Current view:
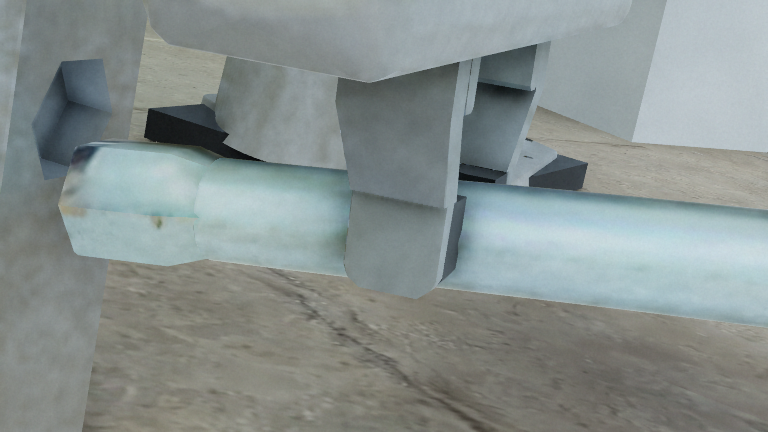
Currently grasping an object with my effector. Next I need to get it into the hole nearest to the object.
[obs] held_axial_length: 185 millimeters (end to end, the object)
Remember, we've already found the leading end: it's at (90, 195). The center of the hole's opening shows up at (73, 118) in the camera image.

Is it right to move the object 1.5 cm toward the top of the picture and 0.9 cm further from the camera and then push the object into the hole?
Not yet. Swing the object's rear end 10° toward the bottom of the picture, pivoting on its leading end. Then make that move, and slide it straight in.
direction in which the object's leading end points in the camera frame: [-0.94, -0.10, 0.31]
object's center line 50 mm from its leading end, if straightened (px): (294, 260)
